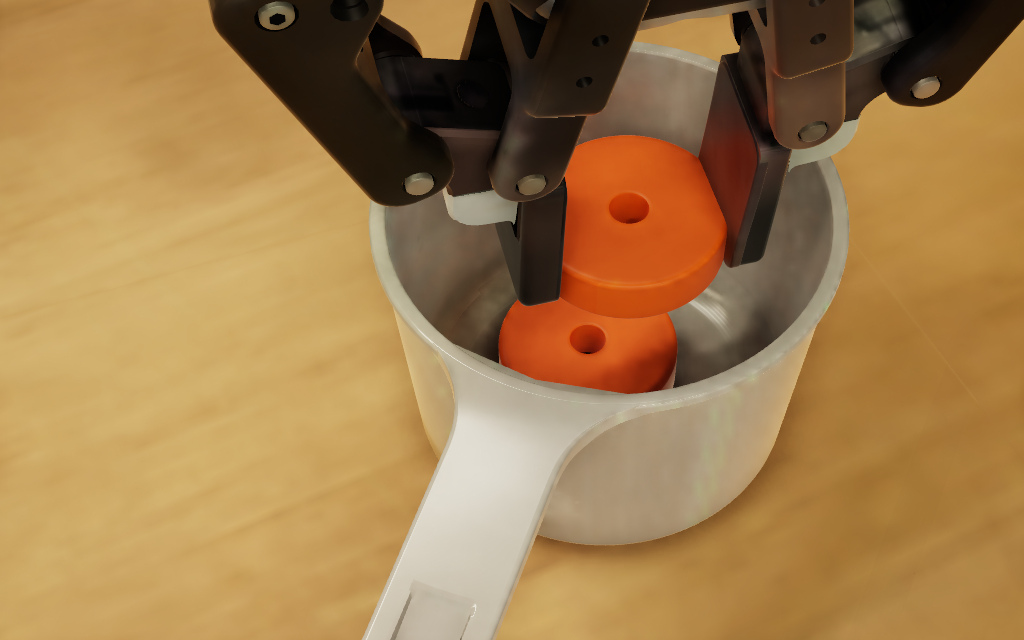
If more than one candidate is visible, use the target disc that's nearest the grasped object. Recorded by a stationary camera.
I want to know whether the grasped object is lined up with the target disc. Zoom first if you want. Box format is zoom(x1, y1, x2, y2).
zoom(350, 60, 840, 550)
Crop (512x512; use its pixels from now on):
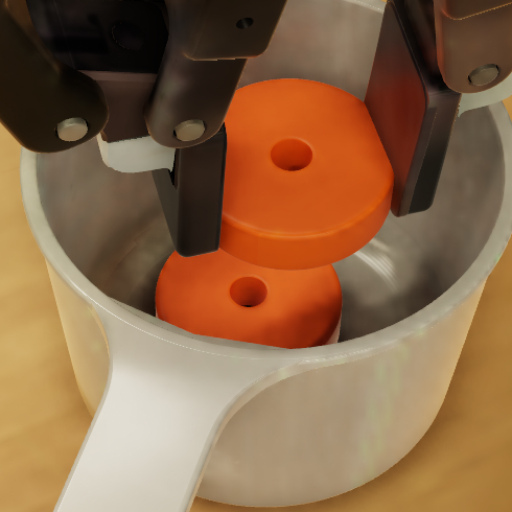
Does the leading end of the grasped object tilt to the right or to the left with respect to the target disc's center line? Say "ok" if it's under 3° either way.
ok
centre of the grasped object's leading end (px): [289, 190]
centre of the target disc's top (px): [249, 293]
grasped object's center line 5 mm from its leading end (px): [290, 172]
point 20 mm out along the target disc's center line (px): [250, 230]
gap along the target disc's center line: 33 mm
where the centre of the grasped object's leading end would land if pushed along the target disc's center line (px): [283, 296]
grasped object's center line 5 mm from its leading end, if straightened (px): [290, 172]
